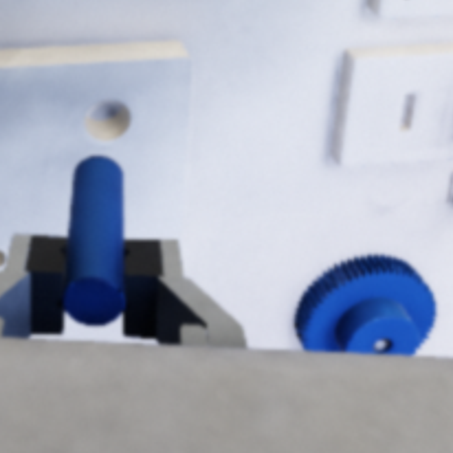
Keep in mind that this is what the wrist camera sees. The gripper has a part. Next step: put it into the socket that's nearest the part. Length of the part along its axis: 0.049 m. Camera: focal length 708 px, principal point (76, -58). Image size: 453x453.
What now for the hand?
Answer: Swing the part's back end 10° right, pivoting on its leading end. Move the part 7.7 mm right and 8.0 mm away from the camera. Then push it straight in.
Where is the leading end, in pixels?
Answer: (98, 176)
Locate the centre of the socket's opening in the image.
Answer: (107, 120)
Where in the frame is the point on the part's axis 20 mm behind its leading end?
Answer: (96, 220)
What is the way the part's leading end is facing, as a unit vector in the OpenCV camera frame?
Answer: [0.05, -0.33, 0.94]
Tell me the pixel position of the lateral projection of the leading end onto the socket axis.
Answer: (127, 189)
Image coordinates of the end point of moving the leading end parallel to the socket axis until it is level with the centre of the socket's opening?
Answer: (82, 107)
